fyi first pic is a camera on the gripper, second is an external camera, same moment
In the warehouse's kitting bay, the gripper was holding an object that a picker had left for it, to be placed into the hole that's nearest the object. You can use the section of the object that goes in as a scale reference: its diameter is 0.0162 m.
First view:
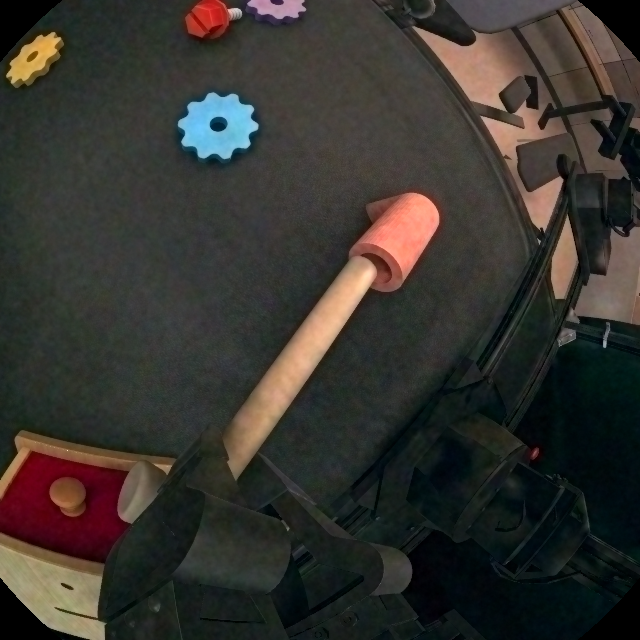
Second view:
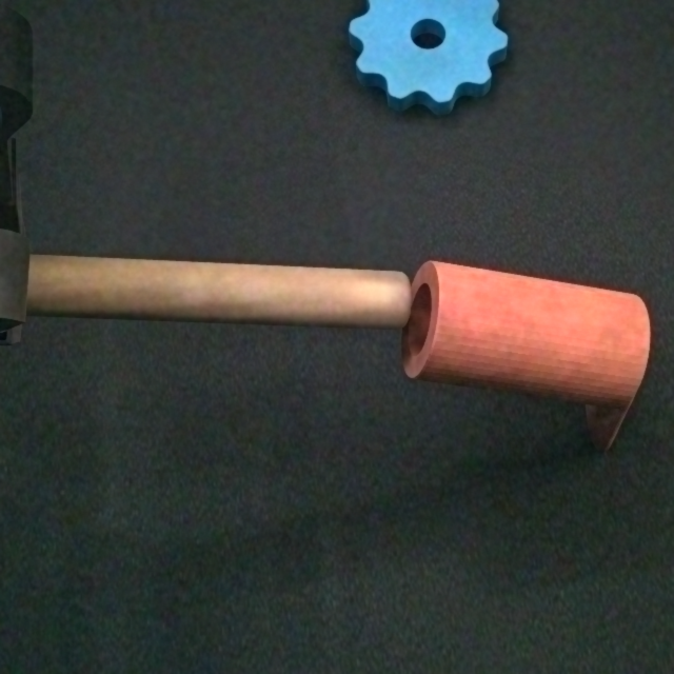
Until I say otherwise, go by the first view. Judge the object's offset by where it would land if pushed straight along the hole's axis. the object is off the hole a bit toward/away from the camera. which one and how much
toward, 2 mm
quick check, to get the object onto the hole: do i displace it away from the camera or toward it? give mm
away from the camera, 2 mm
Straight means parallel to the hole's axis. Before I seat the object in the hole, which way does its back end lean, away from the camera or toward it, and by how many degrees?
Away from the camera, by 5.8 degrees.
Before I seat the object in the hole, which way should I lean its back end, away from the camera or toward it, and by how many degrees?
Toward the camera, by 5.8 degrees.
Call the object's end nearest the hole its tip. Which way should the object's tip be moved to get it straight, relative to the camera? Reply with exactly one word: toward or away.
away
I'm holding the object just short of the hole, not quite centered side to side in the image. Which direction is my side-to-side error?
Leftward.
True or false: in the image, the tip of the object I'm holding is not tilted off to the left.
False
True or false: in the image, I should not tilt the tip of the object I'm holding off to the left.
True
